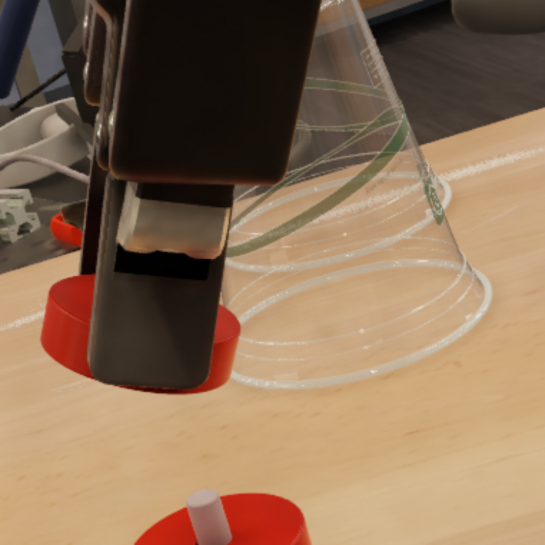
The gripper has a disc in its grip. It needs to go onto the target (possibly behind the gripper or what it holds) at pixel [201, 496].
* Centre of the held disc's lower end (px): (135, 357)
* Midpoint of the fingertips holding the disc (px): (137, 344)
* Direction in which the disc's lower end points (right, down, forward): [-0.19, 0.92, 0.34]
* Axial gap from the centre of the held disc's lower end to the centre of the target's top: 32.1 mm
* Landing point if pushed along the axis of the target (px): (181, 502)
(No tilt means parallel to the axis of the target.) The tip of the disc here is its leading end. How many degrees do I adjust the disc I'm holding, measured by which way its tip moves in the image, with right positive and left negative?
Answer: 27°
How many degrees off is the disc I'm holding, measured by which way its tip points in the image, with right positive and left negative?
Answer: -27°
